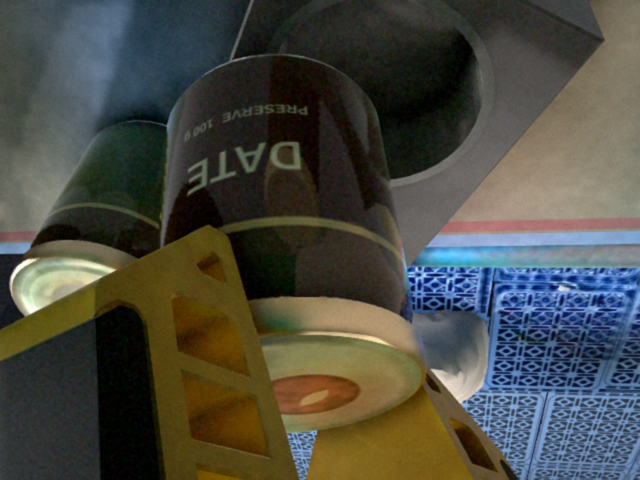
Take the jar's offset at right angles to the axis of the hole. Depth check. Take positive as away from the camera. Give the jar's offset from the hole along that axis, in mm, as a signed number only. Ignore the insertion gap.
+5.0
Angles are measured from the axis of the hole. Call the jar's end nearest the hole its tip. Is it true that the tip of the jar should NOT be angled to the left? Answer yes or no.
yes
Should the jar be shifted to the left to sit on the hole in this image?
No
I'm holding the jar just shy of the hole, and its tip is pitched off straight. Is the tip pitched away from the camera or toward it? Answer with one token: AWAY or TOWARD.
TOWARD
